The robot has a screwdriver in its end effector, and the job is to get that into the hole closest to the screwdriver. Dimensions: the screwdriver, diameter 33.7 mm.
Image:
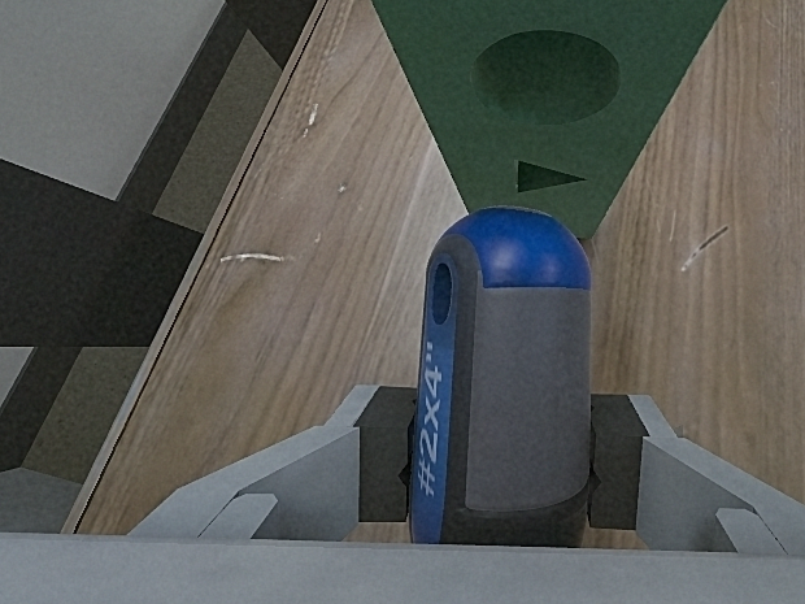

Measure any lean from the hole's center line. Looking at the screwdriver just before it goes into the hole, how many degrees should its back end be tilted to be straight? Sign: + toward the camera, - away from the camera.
+7°

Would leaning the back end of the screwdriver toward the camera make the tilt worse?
No

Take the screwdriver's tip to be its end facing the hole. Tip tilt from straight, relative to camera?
7° toward the camera.

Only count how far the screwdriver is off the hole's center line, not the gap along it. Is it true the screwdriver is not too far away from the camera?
No

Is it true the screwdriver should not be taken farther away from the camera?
Yes

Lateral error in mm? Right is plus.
-6 mm

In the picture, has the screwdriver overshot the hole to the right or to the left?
It has overshot to the left.
